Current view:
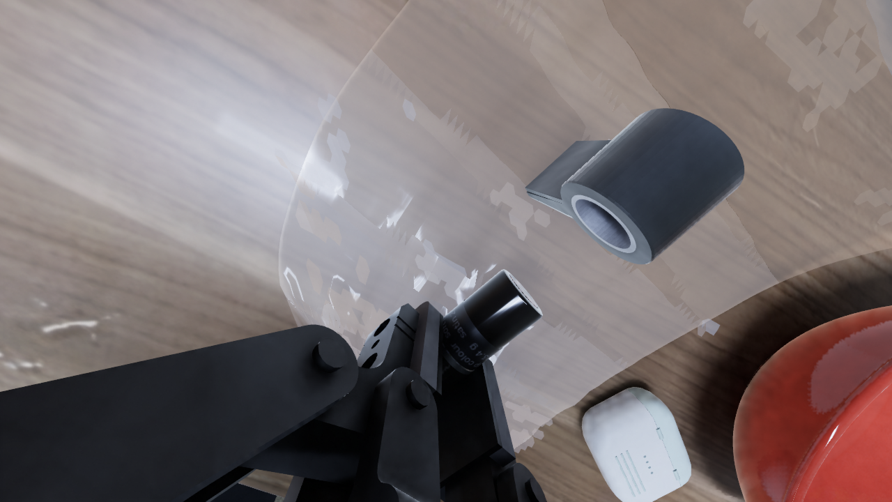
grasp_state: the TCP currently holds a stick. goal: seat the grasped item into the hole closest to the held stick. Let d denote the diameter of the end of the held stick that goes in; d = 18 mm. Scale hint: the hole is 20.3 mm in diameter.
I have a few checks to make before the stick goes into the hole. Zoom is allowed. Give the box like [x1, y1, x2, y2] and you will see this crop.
[370, 80, 700, 410]
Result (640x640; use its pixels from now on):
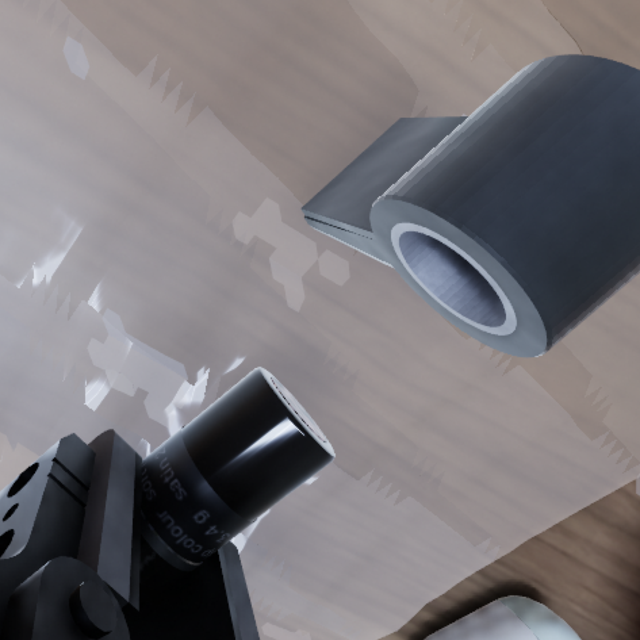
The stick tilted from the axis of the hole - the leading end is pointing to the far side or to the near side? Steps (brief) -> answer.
Leading end at (299, 408)
30 mm back along its center line: (156, 521)
If it were straight, that would be at (156, 533)
The difference has a component of 6.5 px to the far side
At about 1.73 px/mm, that's 6.5 / 1.73 = 3.8 mm
Its rear end leans asin(3.8 / 30) = 7° that way, so its leading end points to the near side
Answer: Near side
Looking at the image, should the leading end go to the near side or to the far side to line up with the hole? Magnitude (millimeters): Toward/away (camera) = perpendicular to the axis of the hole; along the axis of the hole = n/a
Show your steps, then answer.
Leading end at (299, 408), hole at (448, 279)
Gap along the axis ≈ 31.0 mm
Pushed straight in, it lands at (454, 272)
Its miss has a component of 9.1 px to the near side
Scale that way ≈ 2.42 px/mm
Offset = 9.1 / 2.42 = 3.8 mm
Answer: Far side, 3.8 mm
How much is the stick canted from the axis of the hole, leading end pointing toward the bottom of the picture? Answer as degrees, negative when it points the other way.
3
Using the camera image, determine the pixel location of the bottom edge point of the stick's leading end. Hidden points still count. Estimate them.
(339, 455)
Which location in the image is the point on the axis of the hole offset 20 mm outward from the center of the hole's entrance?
(351, 364)
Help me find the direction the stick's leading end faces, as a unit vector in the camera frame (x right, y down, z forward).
[0.73, -0.65, -0.20]
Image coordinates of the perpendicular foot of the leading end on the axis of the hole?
(299, 410)
